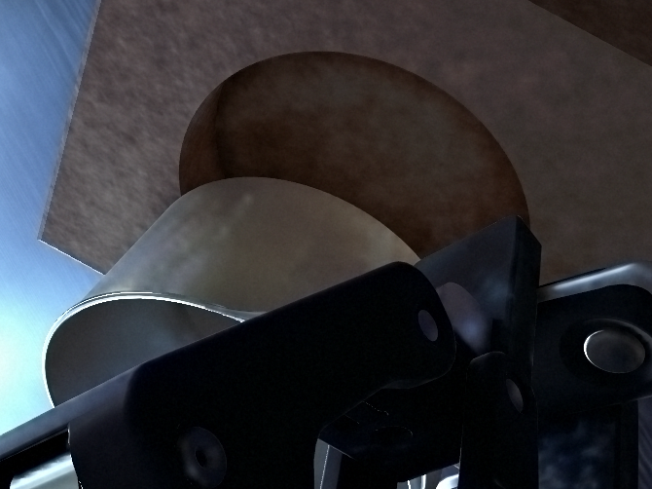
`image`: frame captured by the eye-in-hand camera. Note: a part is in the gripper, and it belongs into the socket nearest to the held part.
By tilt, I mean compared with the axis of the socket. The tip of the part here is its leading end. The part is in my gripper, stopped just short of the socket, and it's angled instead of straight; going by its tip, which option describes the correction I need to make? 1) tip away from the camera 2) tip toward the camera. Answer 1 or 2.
1

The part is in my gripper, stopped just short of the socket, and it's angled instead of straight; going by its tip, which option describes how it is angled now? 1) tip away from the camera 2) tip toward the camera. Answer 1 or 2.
2

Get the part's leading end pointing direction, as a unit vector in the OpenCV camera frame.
[0.40, -0.67, 0.62]

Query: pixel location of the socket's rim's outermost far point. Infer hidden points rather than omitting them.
(287, 329)

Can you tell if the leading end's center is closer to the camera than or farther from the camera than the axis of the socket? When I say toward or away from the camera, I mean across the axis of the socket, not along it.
Farther

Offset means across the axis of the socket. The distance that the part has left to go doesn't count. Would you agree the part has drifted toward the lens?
No

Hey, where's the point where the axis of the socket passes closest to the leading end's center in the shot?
(335, 239)

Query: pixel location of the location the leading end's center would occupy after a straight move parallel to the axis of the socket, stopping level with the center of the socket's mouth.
(310, 286)

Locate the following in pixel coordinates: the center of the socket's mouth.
(345, 218)

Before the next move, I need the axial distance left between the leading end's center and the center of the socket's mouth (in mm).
7.9 mm

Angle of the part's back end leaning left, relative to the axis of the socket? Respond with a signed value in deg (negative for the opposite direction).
1

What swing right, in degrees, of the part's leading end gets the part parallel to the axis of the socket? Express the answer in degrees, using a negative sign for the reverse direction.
-1

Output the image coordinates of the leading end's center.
(299, 306)
